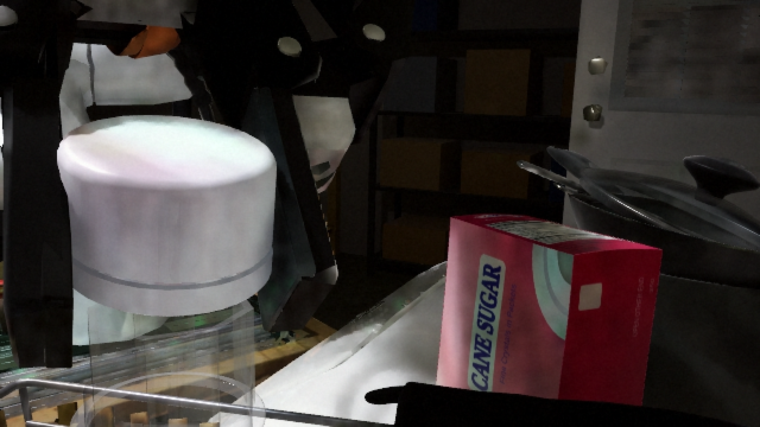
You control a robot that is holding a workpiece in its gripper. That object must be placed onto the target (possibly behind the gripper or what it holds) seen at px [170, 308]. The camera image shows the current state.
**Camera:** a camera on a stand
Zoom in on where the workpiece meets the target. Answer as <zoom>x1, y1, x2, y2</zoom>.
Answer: <zoom>30, 117, 340, 427</zoom>
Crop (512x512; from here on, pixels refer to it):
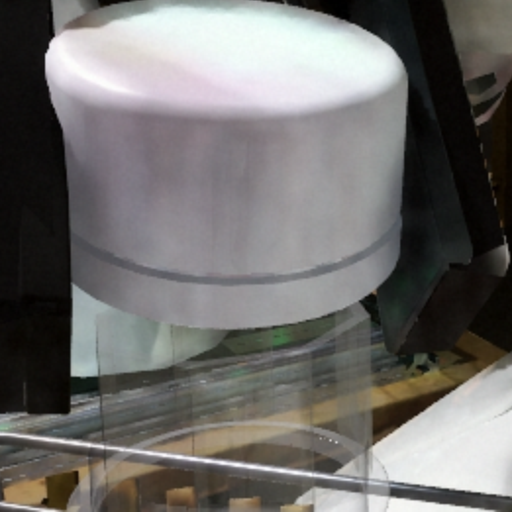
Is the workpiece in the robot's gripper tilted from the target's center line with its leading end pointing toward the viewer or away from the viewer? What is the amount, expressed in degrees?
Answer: 15 degrees away
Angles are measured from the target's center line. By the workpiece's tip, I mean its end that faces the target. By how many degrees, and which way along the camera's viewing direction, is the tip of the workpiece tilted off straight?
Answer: 15° away from the camera
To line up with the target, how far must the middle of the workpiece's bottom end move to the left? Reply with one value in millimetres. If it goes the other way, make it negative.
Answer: 0.3
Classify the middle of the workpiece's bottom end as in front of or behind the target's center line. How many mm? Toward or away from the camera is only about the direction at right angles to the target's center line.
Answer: 1.5 mm in front
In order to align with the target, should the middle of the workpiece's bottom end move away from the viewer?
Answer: Yes
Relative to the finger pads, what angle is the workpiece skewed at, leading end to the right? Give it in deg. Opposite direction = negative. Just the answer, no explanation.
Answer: 1
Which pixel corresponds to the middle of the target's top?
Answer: (232, 315)
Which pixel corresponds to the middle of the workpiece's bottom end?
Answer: (232, 237)
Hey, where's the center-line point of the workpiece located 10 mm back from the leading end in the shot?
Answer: (234, 143)
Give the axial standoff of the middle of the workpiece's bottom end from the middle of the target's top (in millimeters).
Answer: 8.4
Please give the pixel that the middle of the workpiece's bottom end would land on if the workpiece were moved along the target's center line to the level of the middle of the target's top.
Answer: (236, 320)
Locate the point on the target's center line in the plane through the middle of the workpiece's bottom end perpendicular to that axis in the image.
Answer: (229, 233)
